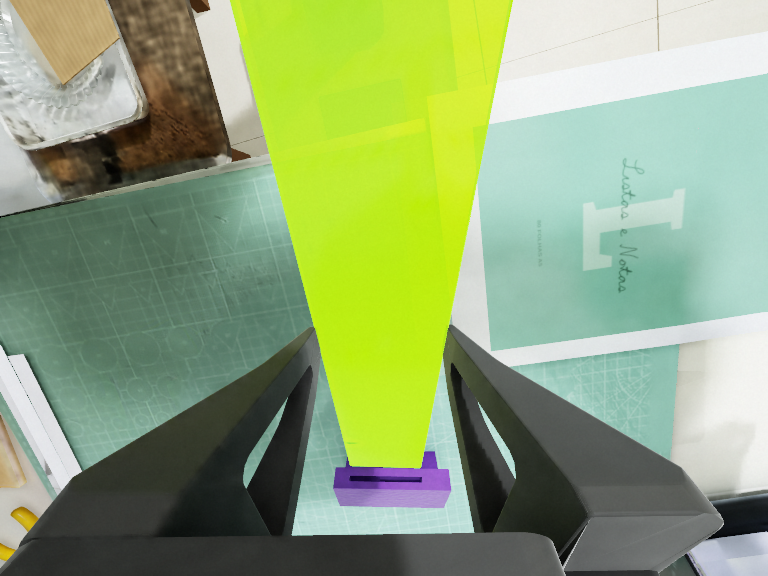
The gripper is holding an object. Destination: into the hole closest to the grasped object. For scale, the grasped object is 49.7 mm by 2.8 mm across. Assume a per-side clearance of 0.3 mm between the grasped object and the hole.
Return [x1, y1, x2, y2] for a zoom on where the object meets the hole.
[240, 300, 480, 540]
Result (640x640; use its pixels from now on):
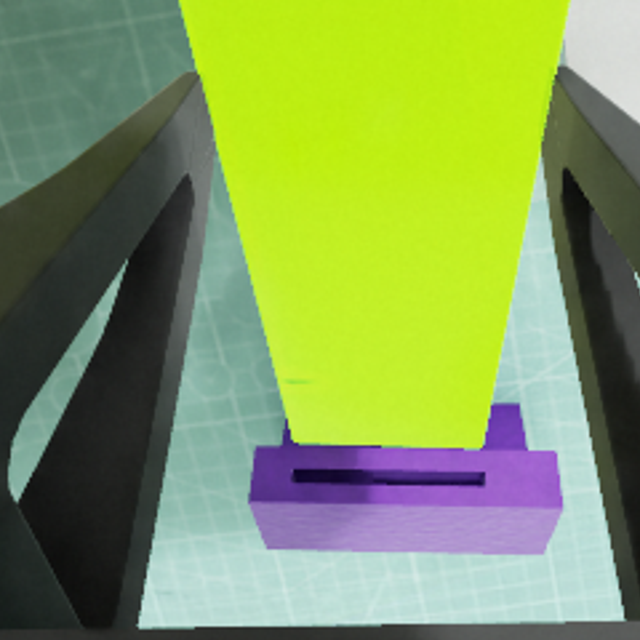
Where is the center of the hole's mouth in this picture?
(388, 477)
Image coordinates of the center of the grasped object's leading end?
(387, 440)
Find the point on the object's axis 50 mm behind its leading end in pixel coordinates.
(385, 361)
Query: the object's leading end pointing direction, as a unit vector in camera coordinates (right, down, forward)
[0.01, 0.74, 0.67]
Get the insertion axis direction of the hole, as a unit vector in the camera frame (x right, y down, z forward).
[0.01, 0.75, 0.66]
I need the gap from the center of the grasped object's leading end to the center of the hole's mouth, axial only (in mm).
3.9 mm
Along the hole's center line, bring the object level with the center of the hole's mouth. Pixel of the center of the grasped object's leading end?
(387, 445)
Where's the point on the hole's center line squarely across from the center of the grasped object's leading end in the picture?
(388, 472)
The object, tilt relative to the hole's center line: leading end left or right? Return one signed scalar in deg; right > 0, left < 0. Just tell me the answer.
0
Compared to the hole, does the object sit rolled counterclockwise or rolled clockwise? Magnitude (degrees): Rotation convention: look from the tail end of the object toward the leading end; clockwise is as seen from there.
Clockwise, 1°
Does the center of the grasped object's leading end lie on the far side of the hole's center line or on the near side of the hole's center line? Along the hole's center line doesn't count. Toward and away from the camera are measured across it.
Far side
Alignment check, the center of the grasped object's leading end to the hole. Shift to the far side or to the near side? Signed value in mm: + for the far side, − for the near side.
-7.4
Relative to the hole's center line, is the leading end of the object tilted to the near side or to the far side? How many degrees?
Far side, 1°
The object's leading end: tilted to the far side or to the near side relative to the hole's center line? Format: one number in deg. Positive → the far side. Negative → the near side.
1
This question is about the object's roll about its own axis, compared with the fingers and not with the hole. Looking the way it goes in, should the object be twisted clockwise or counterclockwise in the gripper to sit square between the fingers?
It should be twisted counterclockwise in the gripper.
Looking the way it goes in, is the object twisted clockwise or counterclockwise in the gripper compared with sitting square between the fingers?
It's twisted clockwise in the gripper.
